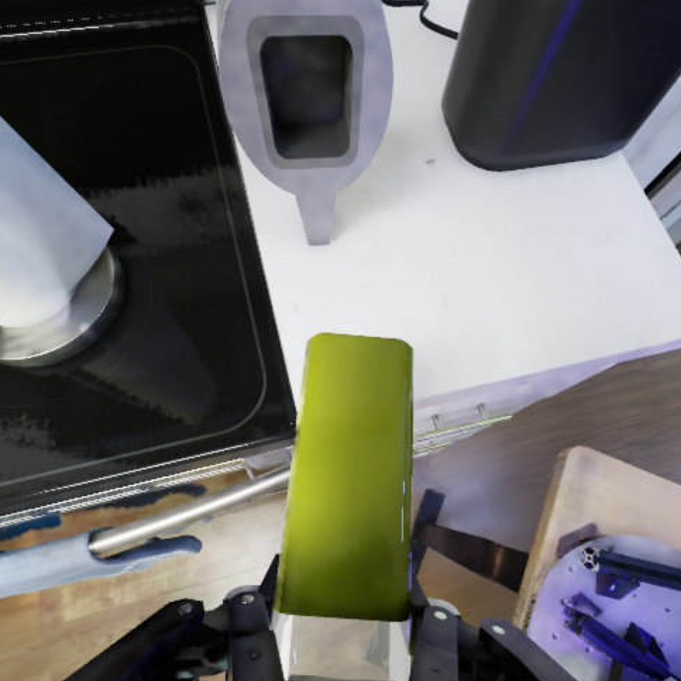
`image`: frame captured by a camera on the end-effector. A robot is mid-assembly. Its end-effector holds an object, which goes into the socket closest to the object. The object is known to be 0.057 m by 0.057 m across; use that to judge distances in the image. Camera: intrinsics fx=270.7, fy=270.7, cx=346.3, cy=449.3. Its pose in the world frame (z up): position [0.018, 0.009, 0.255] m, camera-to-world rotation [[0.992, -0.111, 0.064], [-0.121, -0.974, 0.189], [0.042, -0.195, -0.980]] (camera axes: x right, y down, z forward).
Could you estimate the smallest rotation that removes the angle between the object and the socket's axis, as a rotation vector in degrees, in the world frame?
[2, 0, 11]

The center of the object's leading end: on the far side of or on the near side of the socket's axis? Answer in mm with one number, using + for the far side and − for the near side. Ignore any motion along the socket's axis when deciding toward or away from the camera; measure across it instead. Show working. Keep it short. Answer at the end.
Leading end at (357, 363), socket at (310, 106)
Gap along the axis ≈ 204.0 mm
Pushed straight in, it lands at (322, 112)
Its miss has a component of 9.0 px to the far side
Scale that way ≈ 1.94 px/mm
Offset = 9.0 / 1.94 = 4.6 mm
So: 4.6

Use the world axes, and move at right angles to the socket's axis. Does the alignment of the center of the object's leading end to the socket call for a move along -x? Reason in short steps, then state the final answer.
Move right ≈ -8.3 mm, along [0.99, 0.00, 0.12]
Move to the far side ≈ -4.6 mm, along [0.12, 0.00, -0.99]
x: -8.3 × 0.99 + -4.6 × 0.12 = -8.8 mm
So: Yes

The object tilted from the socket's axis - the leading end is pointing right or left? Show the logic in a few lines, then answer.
Leading end at (357, 363)
50 mm back along its center line: (352, 443)
If it were straight, that would be at (369, 444)
The difference has a component of 16.7 px left
At about 1.78 px/mm, that's 16.7 / 1.78 = 9.4 mm
Its tail end leans asin(9.4 / 50) = 11° that way, so its leading end points right
So: Right

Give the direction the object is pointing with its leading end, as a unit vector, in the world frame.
[0.19, 0.98, -0.04]

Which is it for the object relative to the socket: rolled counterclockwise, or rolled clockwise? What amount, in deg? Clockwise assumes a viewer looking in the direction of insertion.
0°

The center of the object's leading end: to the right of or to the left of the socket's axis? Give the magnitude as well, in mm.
Right, 8.3 mm

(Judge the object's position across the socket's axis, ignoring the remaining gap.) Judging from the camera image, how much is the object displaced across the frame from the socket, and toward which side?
8.3 mm toward the right

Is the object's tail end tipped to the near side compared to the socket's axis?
Yes

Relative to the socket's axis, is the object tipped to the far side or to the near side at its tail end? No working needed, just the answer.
Near side

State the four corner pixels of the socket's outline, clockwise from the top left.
(255, 36), (354, 34), (349, 156), (277, 159)

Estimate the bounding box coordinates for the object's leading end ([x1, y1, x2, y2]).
[308, 329, 414, 387]

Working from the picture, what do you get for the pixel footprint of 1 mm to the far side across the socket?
2.0

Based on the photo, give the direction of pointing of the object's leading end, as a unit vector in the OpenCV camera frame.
[0.07, -0.97, 0.24]
